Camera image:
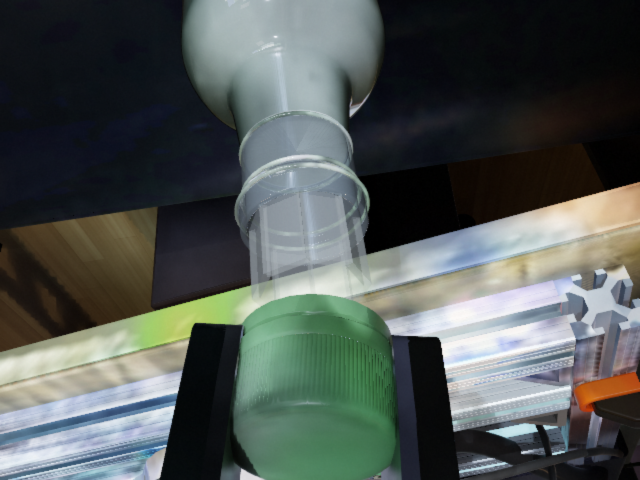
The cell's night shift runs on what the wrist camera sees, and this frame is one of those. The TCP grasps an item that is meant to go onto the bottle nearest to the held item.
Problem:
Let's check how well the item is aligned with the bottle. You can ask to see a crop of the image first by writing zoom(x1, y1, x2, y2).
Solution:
zoom(140, 160, 430, 450)
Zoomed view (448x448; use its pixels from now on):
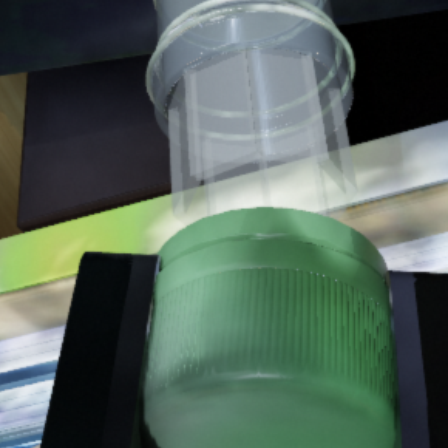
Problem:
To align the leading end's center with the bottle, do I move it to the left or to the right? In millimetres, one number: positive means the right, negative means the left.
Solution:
0
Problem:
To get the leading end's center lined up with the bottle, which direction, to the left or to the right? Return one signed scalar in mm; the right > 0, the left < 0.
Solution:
0
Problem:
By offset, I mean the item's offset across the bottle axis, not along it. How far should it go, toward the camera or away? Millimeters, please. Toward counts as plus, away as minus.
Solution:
-1 mm
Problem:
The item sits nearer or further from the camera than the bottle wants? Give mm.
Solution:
Nearer, 1 mm.
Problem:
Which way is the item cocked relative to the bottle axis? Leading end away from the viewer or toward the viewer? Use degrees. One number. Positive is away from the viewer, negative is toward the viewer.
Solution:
9
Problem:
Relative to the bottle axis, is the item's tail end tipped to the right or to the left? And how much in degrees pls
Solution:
6° left
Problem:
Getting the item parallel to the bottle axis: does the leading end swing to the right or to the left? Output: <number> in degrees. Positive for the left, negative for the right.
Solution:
6
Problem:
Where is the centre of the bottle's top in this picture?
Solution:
[265, 203]
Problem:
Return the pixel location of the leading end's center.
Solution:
[270, 283]
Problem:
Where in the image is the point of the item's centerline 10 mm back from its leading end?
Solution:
[267, 367]
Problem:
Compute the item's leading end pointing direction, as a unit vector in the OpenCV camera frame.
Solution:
[0.02, -0.70, 0.71]
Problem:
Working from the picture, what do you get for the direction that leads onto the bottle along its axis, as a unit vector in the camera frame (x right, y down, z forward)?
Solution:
[-0.10, -0.80, 0.59]
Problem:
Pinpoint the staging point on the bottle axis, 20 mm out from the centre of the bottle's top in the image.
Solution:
[284, 375]
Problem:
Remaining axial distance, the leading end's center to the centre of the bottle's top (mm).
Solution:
10 mm
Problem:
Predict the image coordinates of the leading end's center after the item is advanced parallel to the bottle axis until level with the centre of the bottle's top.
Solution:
[261, 201]
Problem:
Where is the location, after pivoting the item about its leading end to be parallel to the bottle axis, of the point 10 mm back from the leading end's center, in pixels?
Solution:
[280, 374]
